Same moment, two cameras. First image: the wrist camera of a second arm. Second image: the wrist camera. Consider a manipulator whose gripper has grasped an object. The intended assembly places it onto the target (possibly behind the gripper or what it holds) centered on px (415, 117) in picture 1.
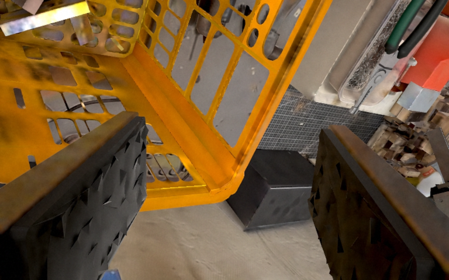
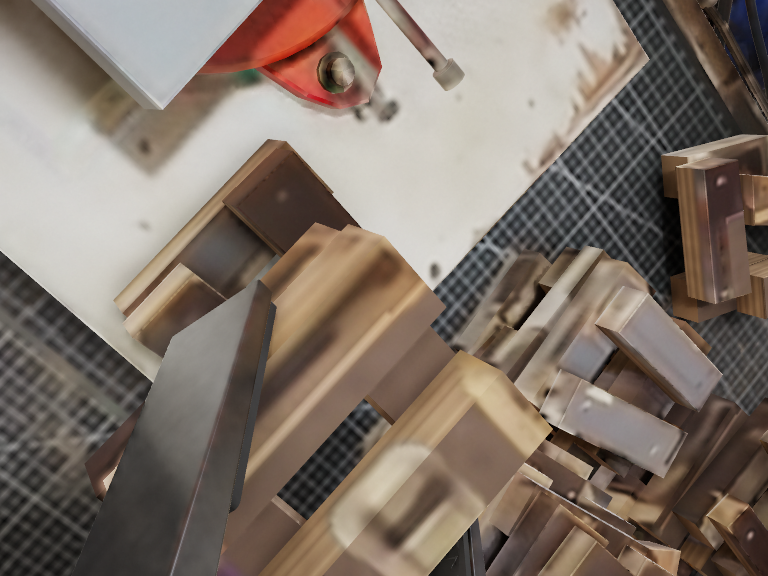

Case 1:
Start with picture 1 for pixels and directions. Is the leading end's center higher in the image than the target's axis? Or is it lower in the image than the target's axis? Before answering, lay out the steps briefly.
Leading end at (432, 129), target at (415, 117)
Gap along the axis ≈ 35.0 mm
Pushed straight on, it lands at (415, 118)
Its miss has a component of 0.8 px toward the bottom of the picture
Scale that way ≈ 0.58 px/mm
Offset = 0.8 / 0.58 = 1.4 mm
=> lower
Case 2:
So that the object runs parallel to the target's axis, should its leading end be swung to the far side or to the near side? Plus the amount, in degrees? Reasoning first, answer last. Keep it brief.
If it were straight, the object would be seen about 71° from end-on
It's seen about 72° from end-on
Its tail end leans 72 - 71 = 1° to the far side, so its leading end points to the near side
=> far side, 1°
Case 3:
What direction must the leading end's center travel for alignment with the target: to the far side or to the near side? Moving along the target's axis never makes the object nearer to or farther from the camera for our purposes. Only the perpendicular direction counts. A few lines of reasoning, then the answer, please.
Picture 1: leading end at (432, 129), target at (415, 117)
Picture 2: leading end at (295, 423), target at (250, 370)
Let g be the gap along the axis, d the offset away from picture 1's camera, and s the offset downward in picture 1
s ≈ 1.3 mm
In picture 1 it looks 33.3 mm out along the axis: 0.93 g + 0.37 d = 33.3
In picture 2 it looks 15.5 mm out along the axis: 0.39 g + 0.91 d - 0.13 s = 15.5
Solving: g = 34.9 mm, d = 2.3 mm
=> near side
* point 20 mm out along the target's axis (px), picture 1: (424, 123)
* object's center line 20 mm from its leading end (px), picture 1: (442, 135)
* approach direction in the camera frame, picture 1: [-0.50, -0.58, 0.64]
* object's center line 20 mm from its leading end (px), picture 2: (328, 455)
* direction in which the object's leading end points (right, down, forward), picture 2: [-0.43, -0.20, 0.88]
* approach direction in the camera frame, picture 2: [-0.42, -0.19, 0.89]
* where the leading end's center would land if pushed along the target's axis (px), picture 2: (251, 380)
